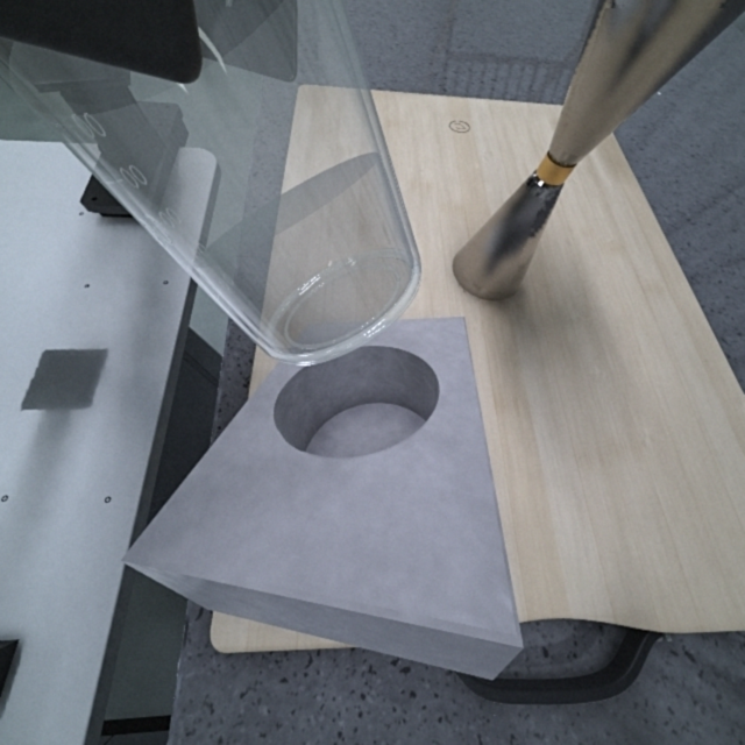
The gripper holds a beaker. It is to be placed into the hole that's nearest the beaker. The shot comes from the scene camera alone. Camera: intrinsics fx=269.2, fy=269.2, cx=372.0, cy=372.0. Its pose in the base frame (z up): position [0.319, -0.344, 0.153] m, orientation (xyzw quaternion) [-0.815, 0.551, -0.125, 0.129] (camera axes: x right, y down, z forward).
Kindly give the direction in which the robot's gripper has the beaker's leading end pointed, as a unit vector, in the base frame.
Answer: [-0.18, -0.55, -0.82]
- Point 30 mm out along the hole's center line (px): [331, 286]
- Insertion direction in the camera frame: [0.14, 0.80, 0.59]
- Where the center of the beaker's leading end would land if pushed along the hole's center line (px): [358, 381]
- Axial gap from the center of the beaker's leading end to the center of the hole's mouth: 0.024 m
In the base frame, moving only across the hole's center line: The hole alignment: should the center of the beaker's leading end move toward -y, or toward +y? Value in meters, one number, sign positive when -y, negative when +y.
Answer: 0.000
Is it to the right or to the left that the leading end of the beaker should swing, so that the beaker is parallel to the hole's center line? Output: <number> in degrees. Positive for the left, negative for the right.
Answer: 17
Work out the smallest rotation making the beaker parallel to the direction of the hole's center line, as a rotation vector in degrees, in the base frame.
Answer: [8, 12, -10]
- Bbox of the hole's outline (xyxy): [273, 345, 439, 458]
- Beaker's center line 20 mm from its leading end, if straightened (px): [320, 212]
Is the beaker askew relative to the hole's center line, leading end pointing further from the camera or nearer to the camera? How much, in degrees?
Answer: 6° further
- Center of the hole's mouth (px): [355, 388]
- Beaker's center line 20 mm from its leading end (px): [293, 224]
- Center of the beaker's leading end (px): [341, 305]
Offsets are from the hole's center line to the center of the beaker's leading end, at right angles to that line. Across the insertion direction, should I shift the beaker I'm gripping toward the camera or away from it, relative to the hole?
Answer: I should shift it toward the camera.
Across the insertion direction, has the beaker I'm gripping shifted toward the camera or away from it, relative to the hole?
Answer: It has shifted away from the camera.
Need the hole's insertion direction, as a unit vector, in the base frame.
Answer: [-0.44, -0.38, -0.82]
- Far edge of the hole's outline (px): [346, 348]
